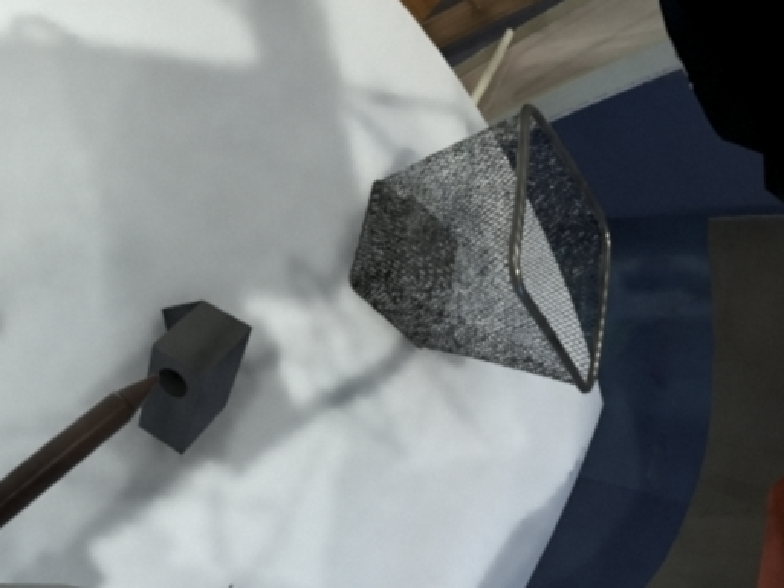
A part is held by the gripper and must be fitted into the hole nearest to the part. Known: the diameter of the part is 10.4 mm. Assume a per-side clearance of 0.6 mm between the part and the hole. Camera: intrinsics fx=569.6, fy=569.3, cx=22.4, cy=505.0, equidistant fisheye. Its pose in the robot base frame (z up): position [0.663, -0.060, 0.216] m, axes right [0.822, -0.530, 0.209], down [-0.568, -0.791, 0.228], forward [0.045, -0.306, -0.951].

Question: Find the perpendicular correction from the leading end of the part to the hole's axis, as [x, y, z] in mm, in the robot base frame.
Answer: [-2.4, -8.0, -7.3]

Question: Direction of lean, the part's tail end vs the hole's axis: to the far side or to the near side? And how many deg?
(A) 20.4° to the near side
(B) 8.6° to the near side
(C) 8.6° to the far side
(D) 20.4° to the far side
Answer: C

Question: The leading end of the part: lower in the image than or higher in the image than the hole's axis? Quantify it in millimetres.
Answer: 4.7 mm higher

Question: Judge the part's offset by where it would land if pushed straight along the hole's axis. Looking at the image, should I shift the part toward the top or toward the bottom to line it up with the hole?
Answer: Shift it toward the bottom of the image.

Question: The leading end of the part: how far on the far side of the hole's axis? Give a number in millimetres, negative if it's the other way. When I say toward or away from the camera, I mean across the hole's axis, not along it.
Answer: -10.0

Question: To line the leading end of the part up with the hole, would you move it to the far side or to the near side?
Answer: far side

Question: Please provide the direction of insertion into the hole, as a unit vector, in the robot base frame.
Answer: [0.94, 0.04, -0.34]

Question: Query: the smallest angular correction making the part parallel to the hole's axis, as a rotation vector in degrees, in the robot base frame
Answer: [0, 9, 0]

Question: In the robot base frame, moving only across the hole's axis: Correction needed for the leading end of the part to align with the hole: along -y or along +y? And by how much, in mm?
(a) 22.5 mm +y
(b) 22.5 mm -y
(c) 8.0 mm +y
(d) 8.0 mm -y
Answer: d
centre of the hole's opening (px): [172, 383]
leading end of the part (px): [158, 376]
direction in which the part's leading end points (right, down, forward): [0.75, -0.62, 0.21]
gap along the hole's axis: 10.8 mm
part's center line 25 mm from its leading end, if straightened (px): [108, 422]
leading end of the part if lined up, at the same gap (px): [154, 400]
